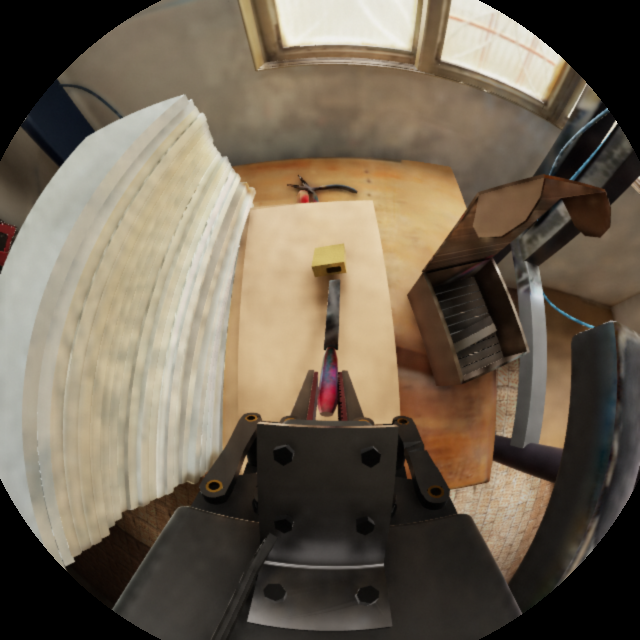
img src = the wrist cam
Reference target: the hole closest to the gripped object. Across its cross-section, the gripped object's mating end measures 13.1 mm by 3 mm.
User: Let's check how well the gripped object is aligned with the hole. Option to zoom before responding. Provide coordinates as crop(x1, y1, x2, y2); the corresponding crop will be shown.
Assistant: crop(290, 230, 390, 330)
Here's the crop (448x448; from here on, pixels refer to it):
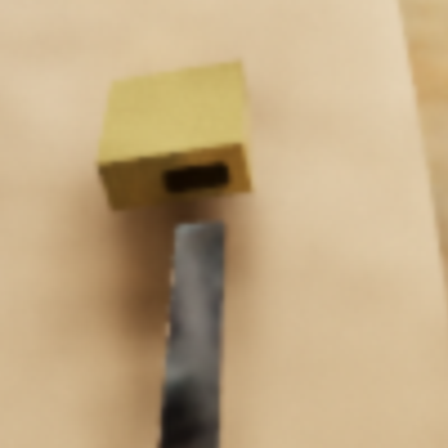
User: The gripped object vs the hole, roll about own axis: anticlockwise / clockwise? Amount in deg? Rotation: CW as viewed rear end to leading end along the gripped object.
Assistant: clockwise, 2.6°
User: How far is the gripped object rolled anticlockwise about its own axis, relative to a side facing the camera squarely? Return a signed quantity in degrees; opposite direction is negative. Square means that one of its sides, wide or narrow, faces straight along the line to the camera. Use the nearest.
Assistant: 10.6
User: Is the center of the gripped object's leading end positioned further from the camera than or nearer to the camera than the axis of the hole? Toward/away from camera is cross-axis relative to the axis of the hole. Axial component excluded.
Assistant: further
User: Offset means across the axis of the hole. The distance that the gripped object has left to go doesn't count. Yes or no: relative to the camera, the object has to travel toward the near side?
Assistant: Yes
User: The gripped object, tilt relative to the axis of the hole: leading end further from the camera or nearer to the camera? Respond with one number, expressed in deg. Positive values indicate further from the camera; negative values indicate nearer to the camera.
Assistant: 0.4
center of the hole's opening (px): (196, 177)
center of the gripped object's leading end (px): (201, 226)
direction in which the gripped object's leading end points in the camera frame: [0.08, -0.71, 0.70]
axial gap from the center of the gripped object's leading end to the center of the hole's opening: 8.0 mm
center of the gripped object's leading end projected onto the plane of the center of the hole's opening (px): (202, 208)
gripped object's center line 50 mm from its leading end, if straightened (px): (195, 357)
